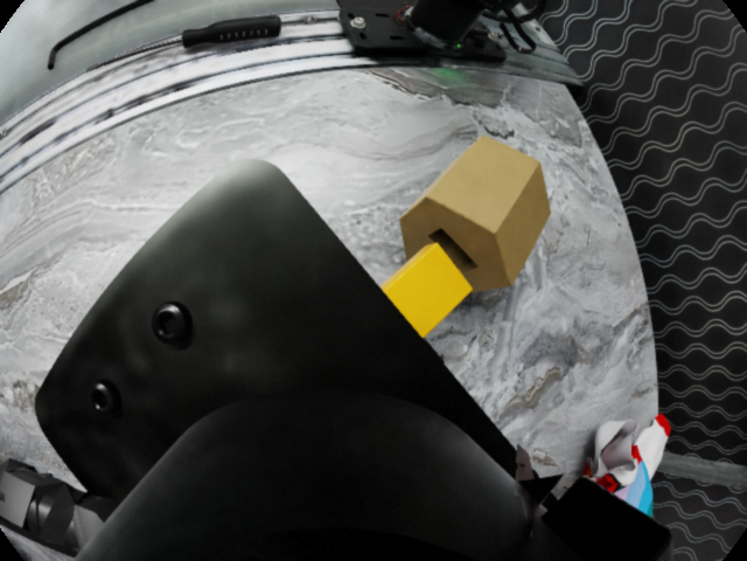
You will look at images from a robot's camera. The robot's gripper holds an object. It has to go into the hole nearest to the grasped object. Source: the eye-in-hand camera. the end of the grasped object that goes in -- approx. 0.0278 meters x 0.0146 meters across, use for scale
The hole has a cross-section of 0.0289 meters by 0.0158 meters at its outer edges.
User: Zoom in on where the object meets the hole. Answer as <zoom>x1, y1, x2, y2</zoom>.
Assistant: <zoom>390, 170, 560, 340</zoom>
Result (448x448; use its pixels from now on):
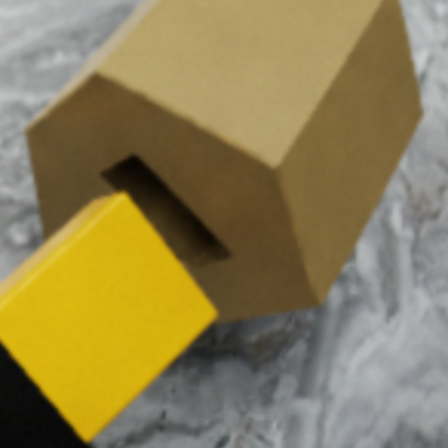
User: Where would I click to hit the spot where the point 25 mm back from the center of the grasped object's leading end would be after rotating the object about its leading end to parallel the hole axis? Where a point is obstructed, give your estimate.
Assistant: [75, 362]
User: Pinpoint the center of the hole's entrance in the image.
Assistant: [165, 214]
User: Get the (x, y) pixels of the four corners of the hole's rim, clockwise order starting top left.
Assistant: [98, 174], [135, 152], [234, 256], [192, 268]
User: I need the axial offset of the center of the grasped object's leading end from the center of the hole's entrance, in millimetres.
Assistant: 17 mm
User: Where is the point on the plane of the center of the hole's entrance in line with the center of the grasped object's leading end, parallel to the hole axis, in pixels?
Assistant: [205, 189]
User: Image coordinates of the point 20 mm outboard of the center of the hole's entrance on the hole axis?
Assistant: [111, 285]
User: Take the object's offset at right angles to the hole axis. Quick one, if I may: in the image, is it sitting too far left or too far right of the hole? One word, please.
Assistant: right
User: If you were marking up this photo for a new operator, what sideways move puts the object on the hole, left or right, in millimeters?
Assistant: Left, 3 mm
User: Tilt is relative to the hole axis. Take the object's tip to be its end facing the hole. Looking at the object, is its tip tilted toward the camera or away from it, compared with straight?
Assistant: toward
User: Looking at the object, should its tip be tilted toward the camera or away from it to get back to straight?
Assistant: away
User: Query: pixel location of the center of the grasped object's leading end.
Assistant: [157, 254]
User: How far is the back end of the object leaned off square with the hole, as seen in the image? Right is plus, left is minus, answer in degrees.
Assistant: -9°
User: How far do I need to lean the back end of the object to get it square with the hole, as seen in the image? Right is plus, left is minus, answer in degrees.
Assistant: 9°
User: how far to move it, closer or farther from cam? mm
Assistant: farther, 16 mm
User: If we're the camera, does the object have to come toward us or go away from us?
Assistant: away from us
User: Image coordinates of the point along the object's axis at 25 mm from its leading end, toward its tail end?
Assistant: [55, 350]
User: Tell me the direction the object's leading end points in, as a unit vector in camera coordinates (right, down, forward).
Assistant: [0.74, -0.66, 0.14]
